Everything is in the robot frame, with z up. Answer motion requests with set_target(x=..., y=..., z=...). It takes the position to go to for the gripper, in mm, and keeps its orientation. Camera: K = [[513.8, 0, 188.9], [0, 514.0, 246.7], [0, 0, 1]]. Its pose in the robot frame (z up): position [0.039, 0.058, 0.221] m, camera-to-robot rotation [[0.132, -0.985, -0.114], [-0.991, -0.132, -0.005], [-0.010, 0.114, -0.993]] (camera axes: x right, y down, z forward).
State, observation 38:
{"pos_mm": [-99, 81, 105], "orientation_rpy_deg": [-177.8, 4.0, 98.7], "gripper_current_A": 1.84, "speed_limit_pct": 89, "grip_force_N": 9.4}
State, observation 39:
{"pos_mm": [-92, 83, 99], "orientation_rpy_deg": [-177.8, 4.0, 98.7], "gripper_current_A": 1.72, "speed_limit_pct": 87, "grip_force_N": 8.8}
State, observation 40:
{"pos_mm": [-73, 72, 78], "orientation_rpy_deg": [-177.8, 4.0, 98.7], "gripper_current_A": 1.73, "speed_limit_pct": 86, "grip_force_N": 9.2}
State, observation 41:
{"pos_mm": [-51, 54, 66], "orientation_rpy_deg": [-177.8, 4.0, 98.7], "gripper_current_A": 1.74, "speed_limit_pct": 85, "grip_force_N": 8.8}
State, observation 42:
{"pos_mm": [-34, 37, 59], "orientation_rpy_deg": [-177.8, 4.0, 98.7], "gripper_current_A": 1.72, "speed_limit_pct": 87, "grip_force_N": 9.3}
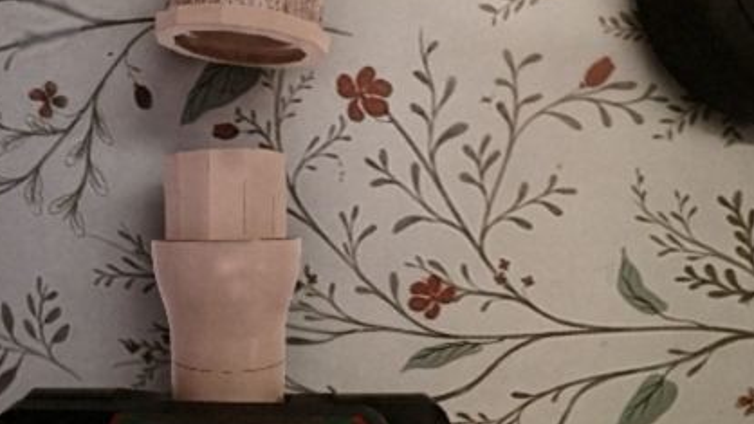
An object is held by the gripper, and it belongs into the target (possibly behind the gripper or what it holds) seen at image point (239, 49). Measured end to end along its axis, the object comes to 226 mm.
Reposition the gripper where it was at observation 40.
set_target(x=-73, y=72, z=78)

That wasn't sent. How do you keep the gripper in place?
set_target(x=-34, y=37, z=59)
